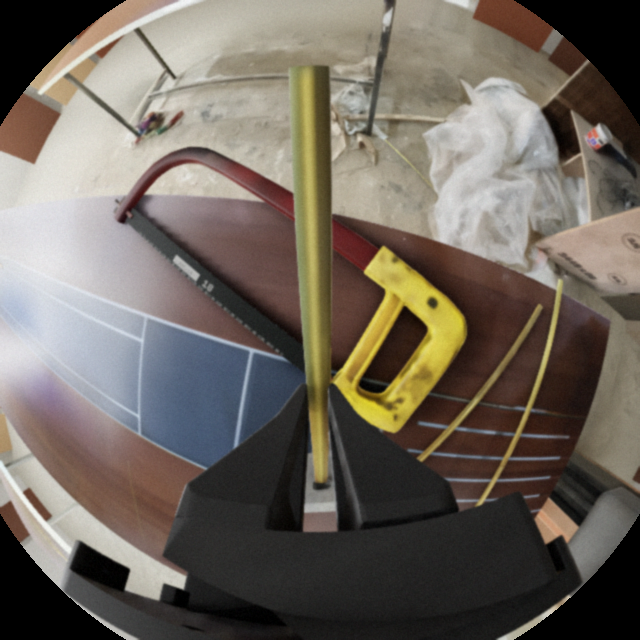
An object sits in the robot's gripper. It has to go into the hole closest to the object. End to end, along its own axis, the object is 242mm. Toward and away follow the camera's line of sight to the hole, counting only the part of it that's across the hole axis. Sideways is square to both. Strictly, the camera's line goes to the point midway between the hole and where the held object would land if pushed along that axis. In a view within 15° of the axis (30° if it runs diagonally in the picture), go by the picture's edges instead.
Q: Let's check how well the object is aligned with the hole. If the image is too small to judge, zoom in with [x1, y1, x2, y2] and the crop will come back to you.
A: [280, 420, 380, 520]
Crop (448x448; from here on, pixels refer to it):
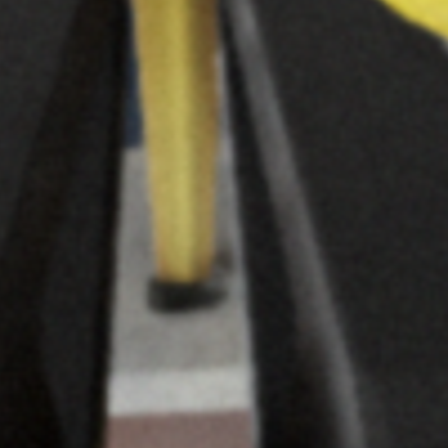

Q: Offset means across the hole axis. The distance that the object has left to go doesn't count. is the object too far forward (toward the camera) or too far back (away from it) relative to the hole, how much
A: too far back, 3 mm

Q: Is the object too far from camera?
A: Yes

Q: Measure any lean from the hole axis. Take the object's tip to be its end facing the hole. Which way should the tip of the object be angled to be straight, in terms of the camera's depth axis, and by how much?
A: Toward the camera, 15°

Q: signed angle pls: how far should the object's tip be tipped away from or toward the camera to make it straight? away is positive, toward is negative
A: -15°

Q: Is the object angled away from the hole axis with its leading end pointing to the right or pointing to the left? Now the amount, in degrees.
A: Left, 7°

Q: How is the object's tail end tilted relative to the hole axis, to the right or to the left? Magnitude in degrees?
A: Right, 7°
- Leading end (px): x=184, y=270
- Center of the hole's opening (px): x=187, y=289
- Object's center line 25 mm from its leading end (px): x=182, y=226
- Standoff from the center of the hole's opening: 2 mm
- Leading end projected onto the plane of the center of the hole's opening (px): x=186, y=274
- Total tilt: 17°
